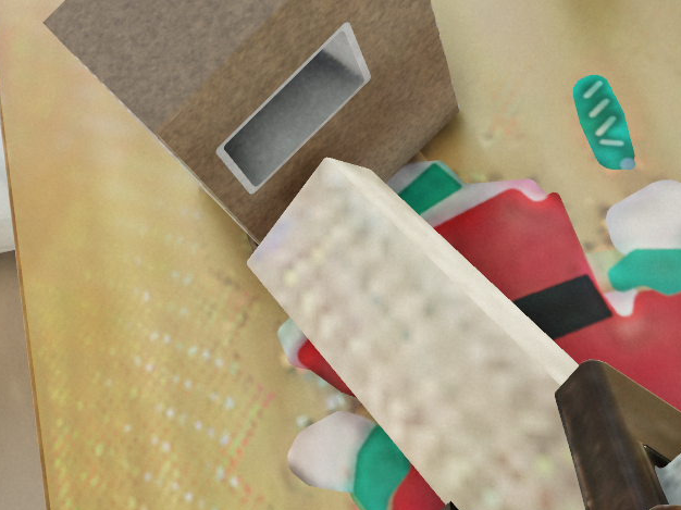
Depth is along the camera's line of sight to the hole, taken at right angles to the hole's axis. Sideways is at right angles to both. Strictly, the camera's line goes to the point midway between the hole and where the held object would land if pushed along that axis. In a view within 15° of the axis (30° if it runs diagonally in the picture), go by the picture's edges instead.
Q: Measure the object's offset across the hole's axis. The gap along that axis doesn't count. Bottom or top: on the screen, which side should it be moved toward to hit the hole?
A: top
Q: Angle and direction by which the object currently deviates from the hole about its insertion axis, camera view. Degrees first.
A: 23° counterclockwise
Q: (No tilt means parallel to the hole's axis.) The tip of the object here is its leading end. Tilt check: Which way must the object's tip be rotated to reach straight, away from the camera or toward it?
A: The tip must be rotated 4° toward the camera.
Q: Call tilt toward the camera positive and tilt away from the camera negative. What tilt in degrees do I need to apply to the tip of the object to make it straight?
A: +4°
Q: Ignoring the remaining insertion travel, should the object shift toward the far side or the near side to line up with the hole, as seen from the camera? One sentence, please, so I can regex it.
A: It should shift toward the near side.
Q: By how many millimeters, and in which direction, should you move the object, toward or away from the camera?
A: 14.7 mm toward the camera
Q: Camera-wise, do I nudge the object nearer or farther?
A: nearer
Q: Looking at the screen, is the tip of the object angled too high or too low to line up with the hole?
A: Too high
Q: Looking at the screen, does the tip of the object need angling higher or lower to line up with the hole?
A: Lower
